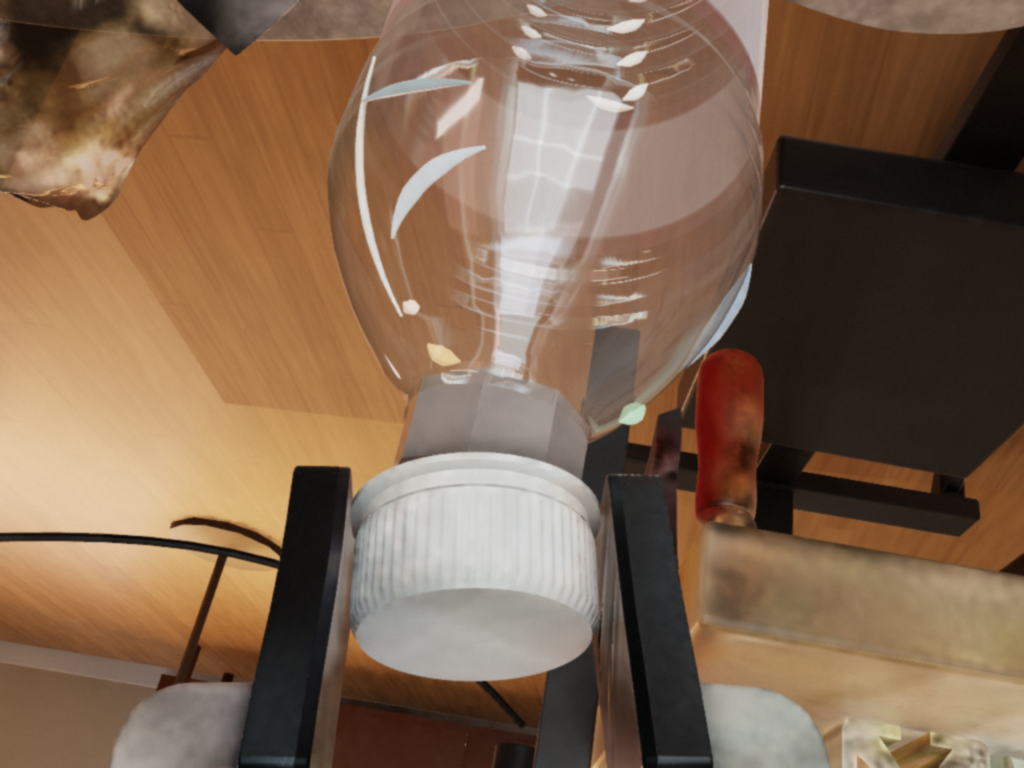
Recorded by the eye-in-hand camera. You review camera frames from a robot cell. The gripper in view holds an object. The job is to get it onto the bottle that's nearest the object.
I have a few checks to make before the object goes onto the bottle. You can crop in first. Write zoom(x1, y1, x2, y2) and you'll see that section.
zoom(320, 350, 730, 760)
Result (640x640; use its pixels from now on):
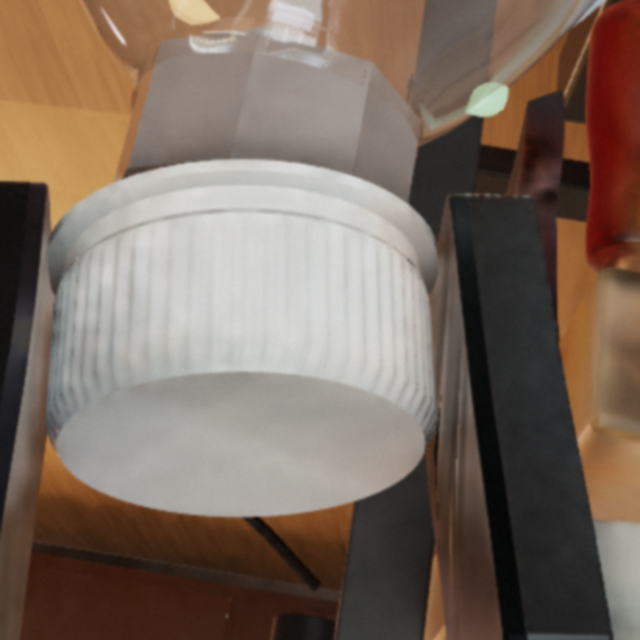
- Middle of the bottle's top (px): [250, 229]
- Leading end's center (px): [242, 261]
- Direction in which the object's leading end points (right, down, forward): [-0.02, -0.80, 0.59]
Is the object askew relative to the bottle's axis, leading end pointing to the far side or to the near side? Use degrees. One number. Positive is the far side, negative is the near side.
7.0
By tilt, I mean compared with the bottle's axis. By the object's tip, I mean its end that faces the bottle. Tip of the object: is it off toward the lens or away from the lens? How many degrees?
Away from the lens, 7.0°
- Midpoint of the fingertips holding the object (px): [242, 259]
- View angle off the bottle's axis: 66.3°
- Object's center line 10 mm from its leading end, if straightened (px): [217, 382]
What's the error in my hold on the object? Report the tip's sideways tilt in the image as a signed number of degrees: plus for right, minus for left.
-10.3°
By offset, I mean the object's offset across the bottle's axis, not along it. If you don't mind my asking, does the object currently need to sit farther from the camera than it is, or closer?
farther
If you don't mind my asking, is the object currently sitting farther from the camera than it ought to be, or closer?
closer
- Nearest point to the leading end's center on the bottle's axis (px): [241, 275]
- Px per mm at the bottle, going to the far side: 5.0
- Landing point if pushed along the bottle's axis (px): [252, 215]
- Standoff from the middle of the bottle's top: 4 mm
